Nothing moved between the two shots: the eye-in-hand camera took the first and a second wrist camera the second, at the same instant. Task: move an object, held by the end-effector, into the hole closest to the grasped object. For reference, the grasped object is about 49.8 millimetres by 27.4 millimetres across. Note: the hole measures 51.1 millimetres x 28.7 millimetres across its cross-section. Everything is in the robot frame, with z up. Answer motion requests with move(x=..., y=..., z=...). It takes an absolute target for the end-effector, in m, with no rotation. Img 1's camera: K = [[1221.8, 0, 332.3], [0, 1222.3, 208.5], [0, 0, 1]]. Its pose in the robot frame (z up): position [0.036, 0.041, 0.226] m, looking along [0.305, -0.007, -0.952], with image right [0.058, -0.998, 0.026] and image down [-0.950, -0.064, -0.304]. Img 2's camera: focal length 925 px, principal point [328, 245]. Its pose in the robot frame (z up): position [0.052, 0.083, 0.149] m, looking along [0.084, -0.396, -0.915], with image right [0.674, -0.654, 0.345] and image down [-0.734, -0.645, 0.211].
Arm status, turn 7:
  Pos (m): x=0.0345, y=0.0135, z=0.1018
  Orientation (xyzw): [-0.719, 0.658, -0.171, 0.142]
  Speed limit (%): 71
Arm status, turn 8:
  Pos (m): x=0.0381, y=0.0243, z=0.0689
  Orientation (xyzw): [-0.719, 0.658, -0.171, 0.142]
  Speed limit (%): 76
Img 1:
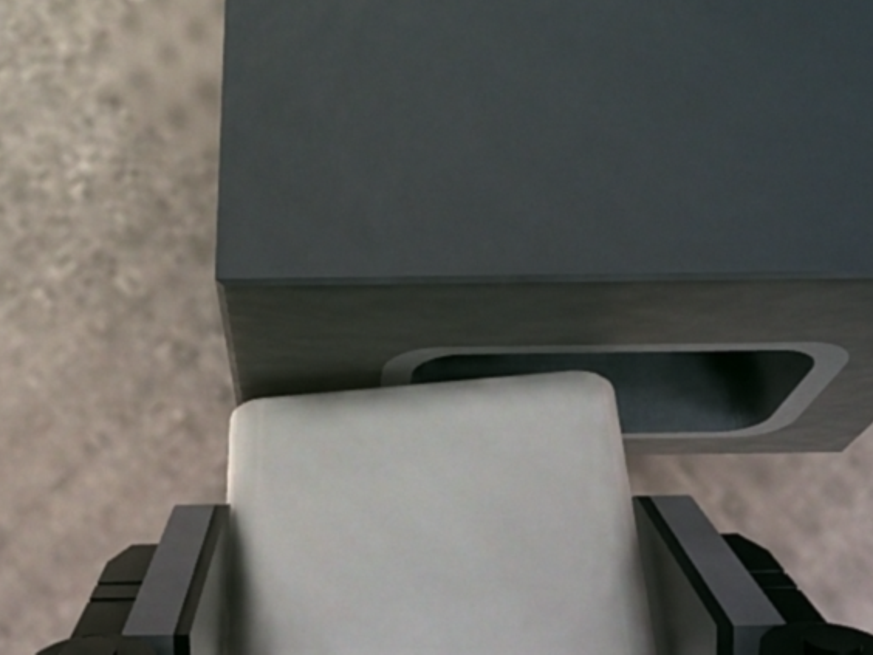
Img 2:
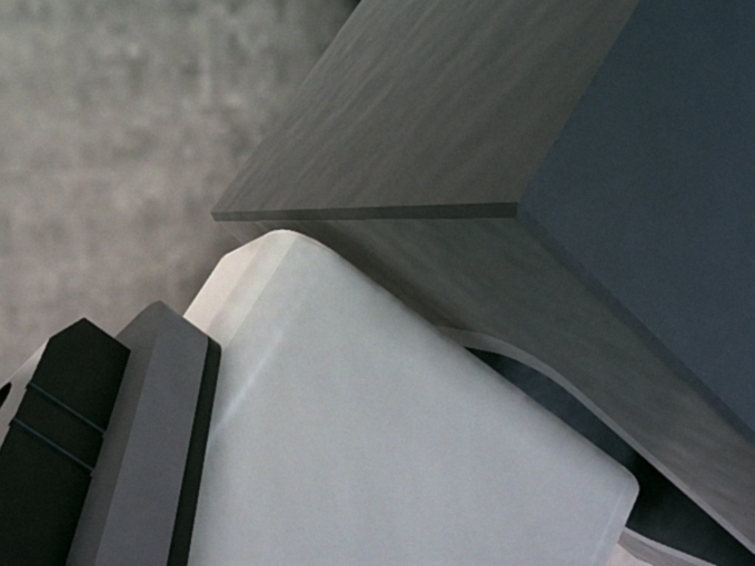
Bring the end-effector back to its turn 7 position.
move(x=0.0345, y=0.0135, z=0.1018)
